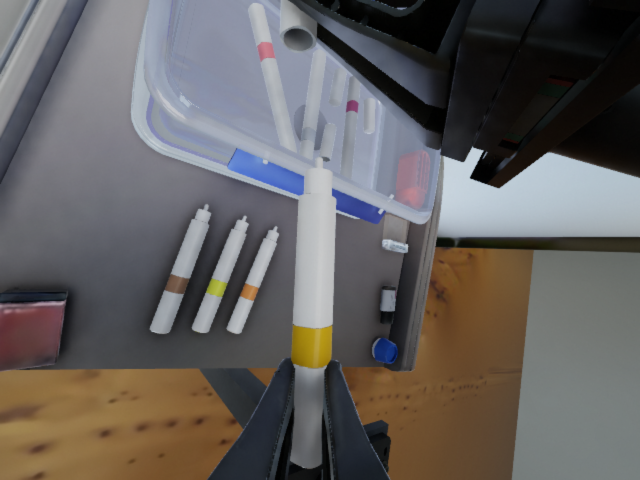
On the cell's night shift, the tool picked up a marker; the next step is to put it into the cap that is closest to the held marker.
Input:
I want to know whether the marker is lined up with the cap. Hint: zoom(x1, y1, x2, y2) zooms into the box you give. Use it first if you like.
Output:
zoom(170, 0, 500, 330)
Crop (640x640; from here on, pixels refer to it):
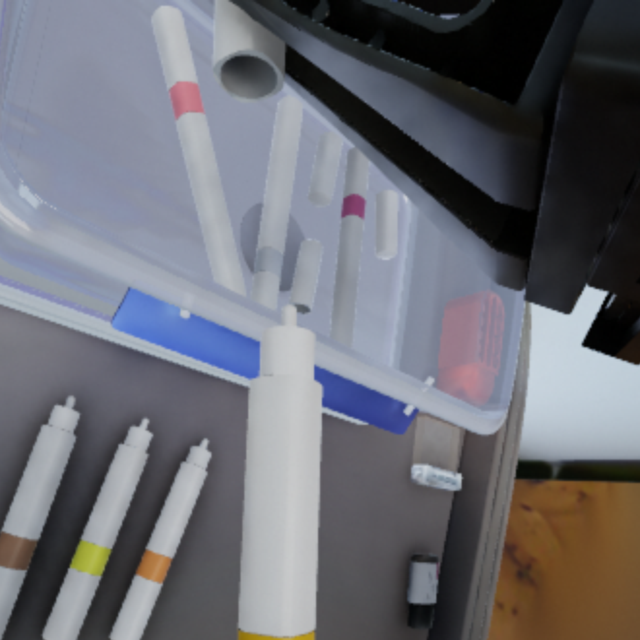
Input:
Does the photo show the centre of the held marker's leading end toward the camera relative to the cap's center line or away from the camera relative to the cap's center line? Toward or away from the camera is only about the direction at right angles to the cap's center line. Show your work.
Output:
Leading end at (289, 304), cap at (248, 77)
Gap along the axis ≈ 43.6 mm
Pushed straight in, it lands at (297, 78)
Its miss has a component of 3.7 px toward the camera
Scale that way ≈ 3.91 px/mm
Offset = 3.7 / 3.91 = 0.9 mm
Answer: toward
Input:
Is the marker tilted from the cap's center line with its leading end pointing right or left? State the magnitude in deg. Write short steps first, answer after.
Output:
Leading end at (289, 304)
50 mm back along its center line: (279, 569)
If it were straight, that would be at (280, 565)
The difference has a component of 2.4 px left
At about 5.38 px/mm, that's 2.4 / 5.38 = 0.4 mm
Its back end leans asin(0.4 / 50) = 0° that way
Answer: 0 deg
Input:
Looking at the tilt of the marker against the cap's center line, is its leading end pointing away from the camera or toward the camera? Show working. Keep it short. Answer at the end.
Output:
Leading end at (289, 304)
50 mm back along its center line: (279, 569)
If it were straight, that would be at (280, 565)
The difference has a component of 5.9 px toward the camera
At about 1.07 px/mm, that's 5.9 / 1.07 = 5.5 mm
Its back end leans asin(5.5 / 50) = 6° that way, so its leading end points away from the camera
Answer: away
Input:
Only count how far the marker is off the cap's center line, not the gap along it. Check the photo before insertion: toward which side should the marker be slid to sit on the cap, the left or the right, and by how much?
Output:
The left, 9.3 mm
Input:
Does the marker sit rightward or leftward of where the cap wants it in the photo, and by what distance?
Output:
Rightward, 9.3 mm
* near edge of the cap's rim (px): (248, 54)
